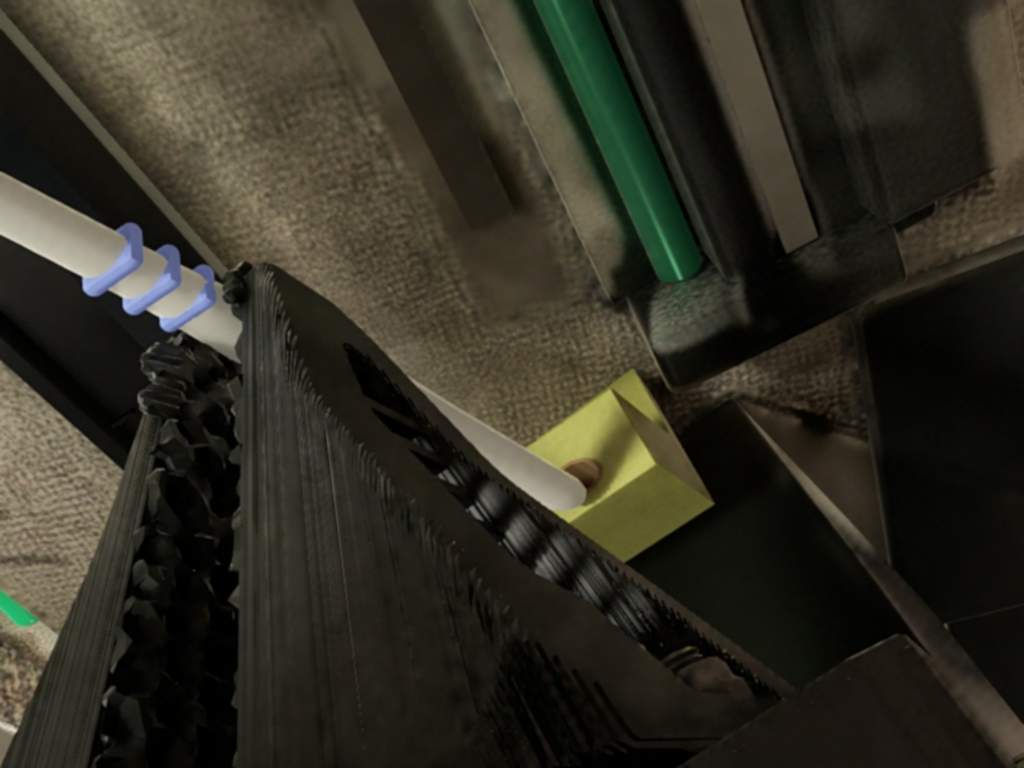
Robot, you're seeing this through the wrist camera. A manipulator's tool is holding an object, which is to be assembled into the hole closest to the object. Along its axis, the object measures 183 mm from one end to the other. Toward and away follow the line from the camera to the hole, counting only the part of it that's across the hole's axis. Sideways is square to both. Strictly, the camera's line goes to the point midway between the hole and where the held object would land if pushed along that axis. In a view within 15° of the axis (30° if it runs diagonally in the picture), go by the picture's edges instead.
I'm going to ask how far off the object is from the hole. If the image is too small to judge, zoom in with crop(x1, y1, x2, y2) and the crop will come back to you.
crop(470, 410, 650, 590)
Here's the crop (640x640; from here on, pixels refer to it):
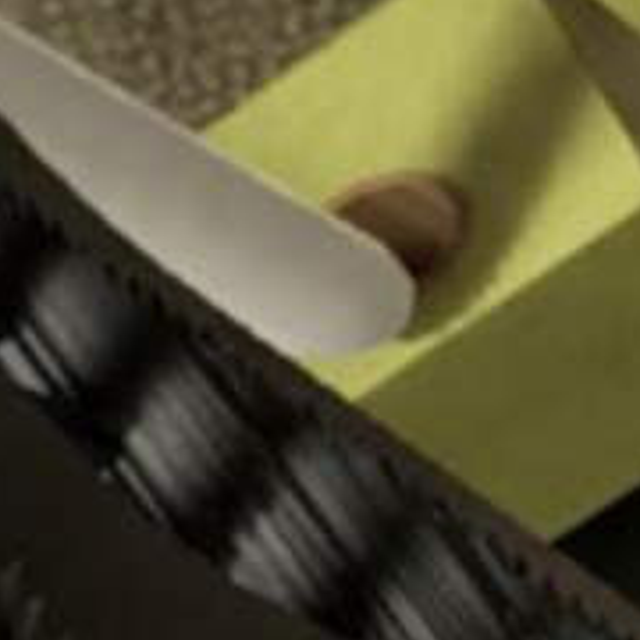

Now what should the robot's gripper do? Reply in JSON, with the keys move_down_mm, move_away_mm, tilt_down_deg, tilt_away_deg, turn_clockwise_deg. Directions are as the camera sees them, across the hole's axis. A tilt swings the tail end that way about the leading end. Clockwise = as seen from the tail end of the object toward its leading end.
{"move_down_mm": -4.4, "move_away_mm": 3.9, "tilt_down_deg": 1, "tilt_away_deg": -1, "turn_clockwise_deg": 0}

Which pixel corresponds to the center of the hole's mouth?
(377, 244)

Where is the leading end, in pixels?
(378, 325)

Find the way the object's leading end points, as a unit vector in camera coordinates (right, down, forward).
[0.48, 0.33, 0.81]

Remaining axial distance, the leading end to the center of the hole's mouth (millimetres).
2.6 mm

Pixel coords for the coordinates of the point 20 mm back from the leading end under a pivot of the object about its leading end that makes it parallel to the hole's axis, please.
(231, 254)

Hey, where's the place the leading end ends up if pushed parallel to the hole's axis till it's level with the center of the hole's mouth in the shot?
(396, 333)
